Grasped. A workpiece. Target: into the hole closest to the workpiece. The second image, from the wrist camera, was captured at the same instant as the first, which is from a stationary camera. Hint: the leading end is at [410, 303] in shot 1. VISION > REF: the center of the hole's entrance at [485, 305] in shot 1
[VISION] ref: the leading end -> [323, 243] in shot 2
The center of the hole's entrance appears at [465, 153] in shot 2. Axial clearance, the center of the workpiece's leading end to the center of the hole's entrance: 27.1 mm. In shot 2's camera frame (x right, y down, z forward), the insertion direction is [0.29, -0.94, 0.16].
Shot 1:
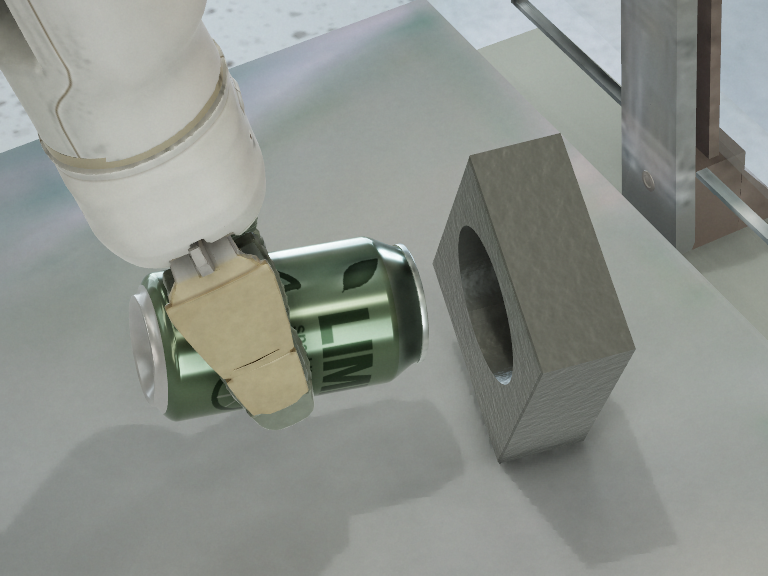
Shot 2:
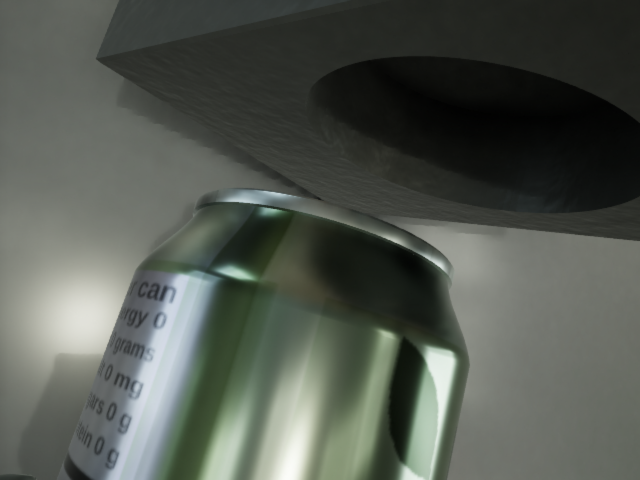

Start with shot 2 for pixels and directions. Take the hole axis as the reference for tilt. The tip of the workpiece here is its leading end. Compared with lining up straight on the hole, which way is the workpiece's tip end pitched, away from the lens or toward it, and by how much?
Away from the lens, 5°

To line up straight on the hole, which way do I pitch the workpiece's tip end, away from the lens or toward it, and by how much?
Toward the lens, 5°

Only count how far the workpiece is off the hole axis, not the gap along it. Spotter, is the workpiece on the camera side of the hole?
Yes

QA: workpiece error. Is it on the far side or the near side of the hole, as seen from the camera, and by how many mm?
Near side, 2 mm

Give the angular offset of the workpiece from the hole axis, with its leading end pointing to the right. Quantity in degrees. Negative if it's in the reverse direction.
-1

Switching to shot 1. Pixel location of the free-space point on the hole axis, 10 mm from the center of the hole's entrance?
[463, 310]

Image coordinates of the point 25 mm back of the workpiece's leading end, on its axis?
[356, 312]

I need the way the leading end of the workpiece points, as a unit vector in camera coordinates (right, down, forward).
[0.96, -0.17, 0.24]

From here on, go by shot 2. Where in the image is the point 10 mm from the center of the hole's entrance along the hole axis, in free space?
[454, 197]

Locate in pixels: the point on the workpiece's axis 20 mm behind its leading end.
[296, 338]

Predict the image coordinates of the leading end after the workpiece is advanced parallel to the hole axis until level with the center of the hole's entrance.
[360, 122]

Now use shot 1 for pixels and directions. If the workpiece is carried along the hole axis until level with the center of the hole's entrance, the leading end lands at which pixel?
[469, 288]

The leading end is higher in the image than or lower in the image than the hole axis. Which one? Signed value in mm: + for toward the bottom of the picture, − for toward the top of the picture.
-9
